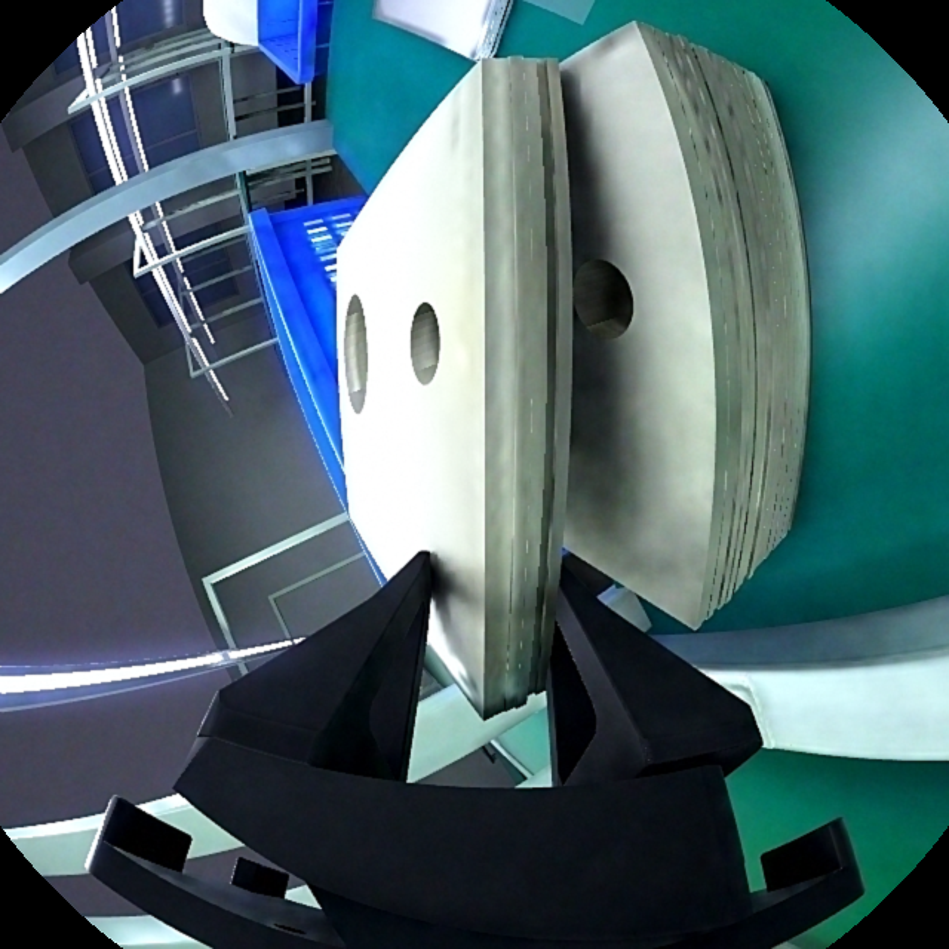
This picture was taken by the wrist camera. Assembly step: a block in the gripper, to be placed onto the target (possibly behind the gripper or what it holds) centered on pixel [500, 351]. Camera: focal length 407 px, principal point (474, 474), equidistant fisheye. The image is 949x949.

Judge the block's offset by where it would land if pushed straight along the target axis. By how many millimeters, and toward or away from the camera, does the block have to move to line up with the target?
18 mm toward the camera.
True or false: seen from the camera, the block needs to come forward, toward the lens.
True
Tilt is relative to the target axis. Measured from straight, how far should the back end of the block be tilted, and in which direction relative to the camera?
1.9°, away from the camera
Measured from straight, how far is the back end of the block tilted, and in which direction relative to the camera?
1.9°, toward the camera
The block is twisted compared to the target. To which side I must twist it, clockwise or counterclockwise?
Clockwise
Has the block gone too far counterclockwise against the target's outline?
Yes
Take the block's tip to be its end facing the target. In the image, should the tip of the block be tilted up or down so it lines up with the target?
up
